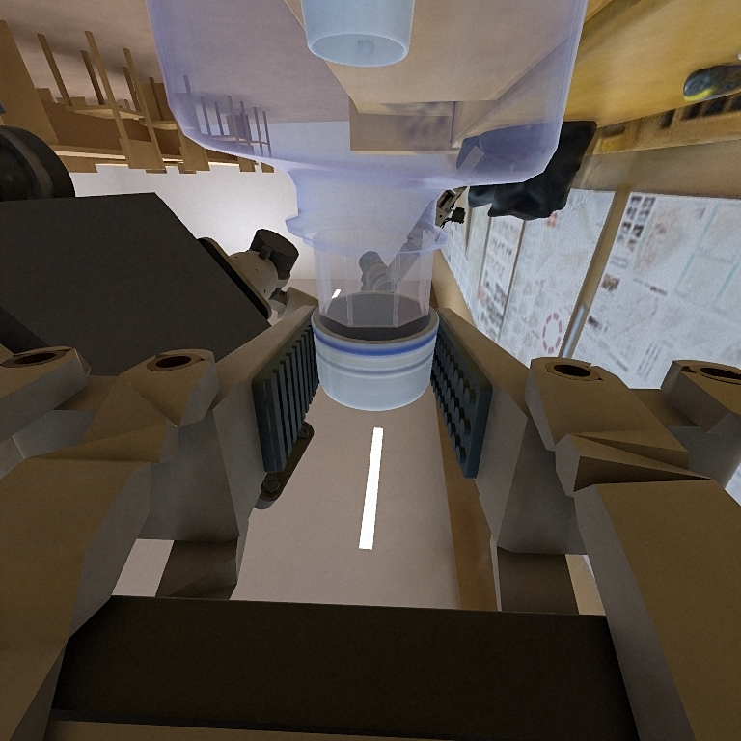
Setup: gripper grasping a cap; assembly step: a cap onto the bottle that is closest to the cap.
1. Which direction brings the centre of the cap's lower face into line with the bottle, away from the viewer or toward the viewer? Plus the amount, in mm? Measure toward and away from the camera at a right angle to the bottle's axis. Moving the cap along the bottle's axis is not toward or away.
2 mm toward

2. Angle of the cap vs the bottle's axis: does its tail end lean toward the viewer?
No

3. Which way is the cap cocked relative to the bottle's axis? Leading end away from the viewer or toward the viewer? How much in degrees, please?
2° toward
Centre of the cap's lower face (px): (375,313)
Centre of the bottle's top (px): (374,306)
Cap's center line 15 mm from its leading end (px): (374,361)
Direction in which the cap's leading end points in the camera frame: [0.00, -0.83, -0.56]
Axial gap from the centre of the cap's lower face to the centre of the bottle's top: 3 mm
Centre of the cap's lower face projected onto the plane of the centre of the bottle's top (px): (375,304)
